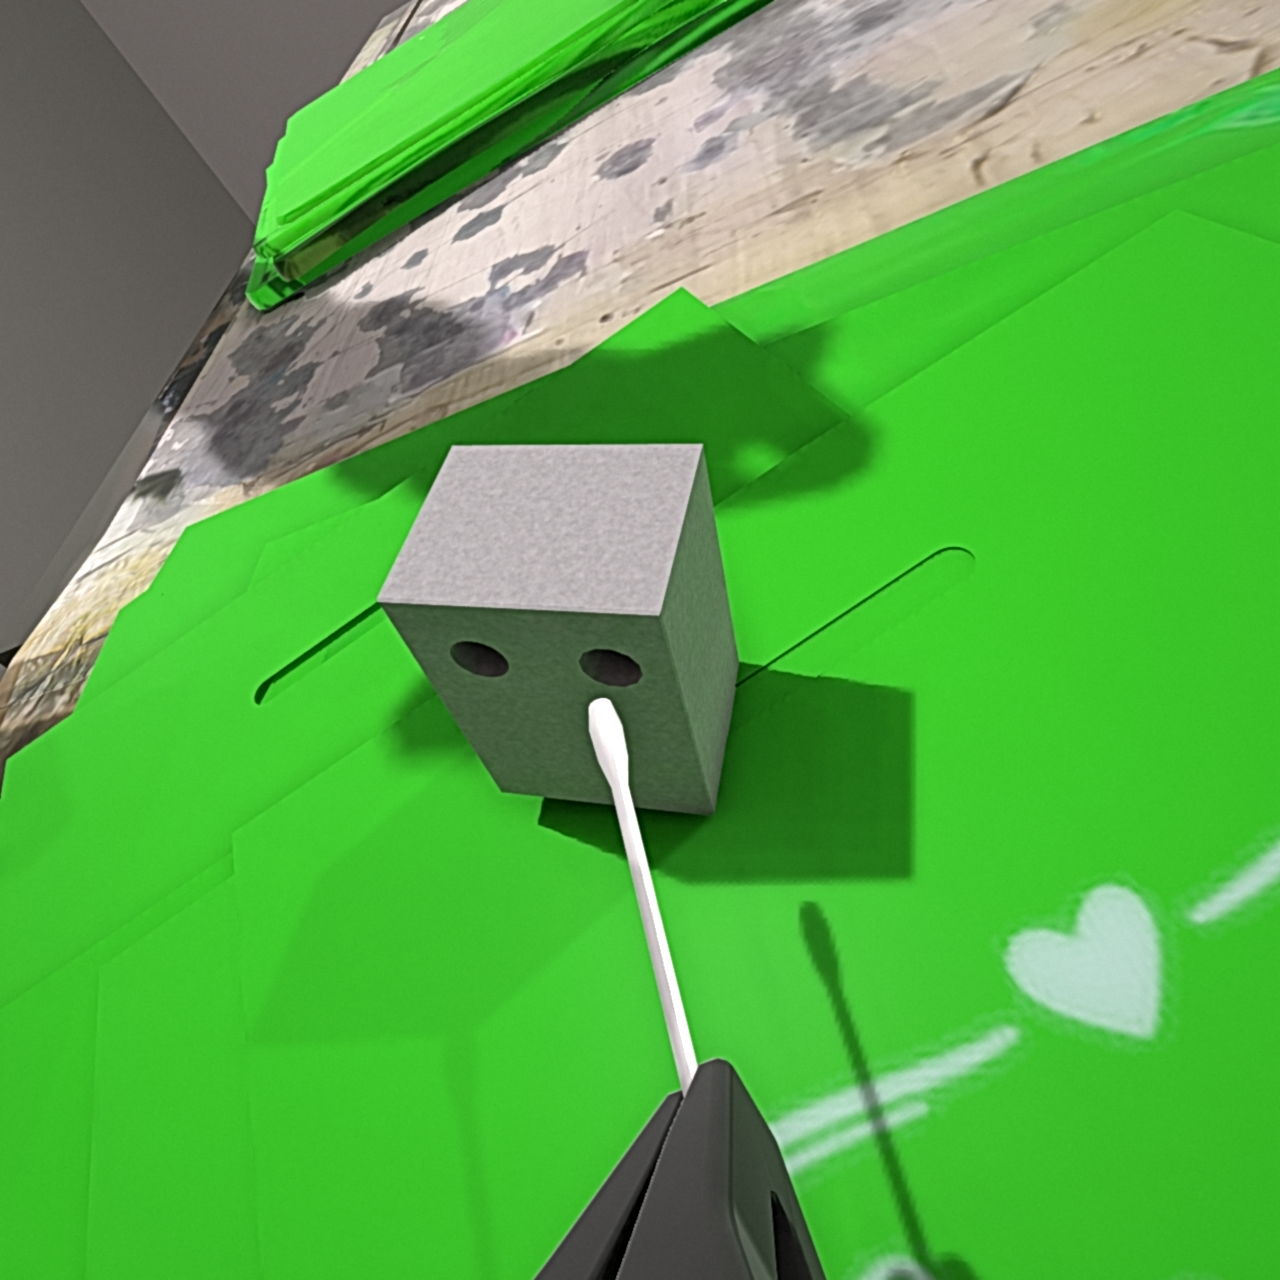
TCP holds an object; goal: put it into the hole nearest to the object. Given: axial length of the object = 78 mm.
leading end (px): (598, 699)
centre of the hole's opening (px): (610, 668)
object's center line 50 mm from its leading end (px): (679, 1033)
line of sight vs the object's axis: 55°
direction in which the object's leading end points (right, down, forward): [-0.22, -0.75, 0.62]
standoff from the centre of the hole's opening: 6 mm
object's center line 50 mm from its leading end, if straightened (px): (502, 1041)
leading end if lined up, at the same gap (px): (601, 700)
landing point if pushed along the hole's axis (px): (608, 666)
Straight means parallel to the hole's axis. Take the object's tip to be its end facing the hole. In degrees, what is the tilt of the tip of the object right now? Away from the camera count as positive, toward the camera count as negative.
+9°
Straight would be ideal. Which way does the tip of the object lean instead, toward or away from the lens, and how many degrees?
Away from the lens, 9°
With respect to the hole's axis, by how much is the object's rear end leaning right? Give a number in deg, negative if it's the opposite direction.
+24
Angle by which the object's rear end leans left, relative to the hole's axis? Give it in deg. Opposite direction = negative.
-24
